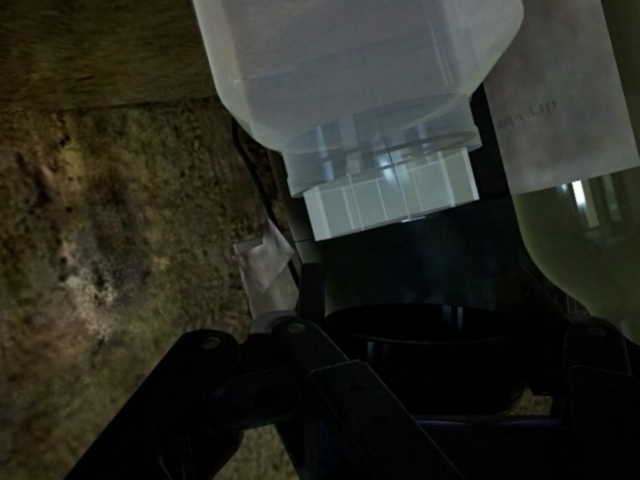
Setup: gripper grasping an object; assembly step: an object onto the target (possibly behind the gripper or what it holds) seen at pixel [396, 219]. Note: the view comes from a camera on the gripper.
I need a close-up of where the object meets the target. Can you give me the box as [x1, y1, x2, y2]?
[260, 120, 620, 480]
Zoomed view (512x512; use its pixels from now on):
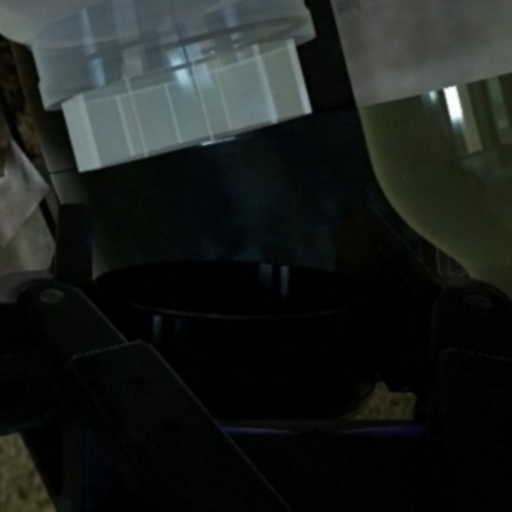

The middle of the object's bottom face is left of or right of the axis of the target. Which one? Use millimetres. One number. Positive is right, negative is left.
-0.6
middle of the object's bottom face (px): (228, 284)
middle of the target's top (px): (194, 141)
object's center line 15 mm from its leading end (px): (227, 358)
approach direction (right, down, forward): [-0.25, -0.97, -0.02]
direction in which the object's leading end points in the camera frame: [-0.01, -1.00, -0.06]
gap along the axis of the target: 28.7 mm
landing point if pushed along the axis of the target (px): (191, 143)
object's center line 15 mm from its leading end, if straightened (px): (247, 357)
